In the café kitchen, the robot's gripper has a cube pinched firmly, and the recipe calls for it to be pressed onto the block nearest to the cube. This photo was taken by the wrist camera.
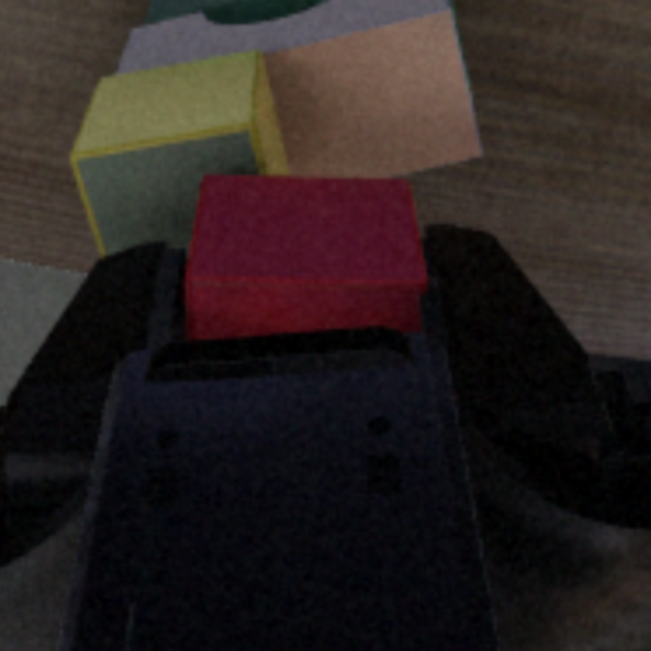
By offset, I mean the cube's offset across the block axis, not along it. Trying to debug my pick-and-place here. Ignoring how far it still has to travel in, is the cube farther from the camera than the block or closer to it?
Farther
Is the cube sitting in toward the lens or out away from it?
out
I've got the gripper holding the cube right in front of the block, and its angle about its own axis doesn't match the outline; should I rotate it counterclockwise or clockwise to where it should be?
Rotate it 12.6° counterclockwise.
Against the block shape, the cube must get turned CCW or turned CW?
CCW
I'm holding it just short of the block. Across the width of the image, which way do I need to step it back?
To the left.
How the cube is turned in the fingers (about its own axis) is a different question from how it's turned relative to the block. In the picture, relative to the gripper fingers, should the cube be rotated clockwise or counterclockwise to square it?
It should be rotated counterclockwise.
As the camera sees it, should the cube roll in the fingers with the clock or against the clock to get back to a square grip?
against the clock
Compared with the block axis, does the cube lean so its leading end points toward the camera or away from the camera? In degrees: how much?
1.8 degrees away
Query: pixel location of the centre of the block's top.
(183, 224)
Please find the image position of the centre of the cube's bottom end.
(303, 258)
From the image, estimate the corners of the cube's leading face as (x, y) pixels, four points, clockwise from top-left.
(201, 171), (410, 176), (398, 336), (204, 332)
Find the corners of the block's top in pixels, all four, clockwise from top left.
(65, 155), (255, 122), (295, 288), (118, 315)
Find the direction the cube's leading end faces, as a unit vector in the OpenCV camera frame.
[-0.05, -0.36, 0.93]
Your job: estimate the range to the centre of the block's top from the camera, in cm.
18.1 cm
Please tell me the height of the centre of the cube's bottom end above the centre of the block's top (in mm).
5
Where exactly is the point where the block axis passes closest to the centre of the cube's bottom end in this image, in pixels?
(180, 241)
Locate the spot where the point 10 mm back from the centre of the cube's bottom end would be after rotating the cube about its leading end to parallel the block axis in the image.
(304, 295)
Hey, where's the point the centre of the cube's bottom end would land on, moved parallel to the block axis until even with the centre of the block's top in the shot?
(303, 240)
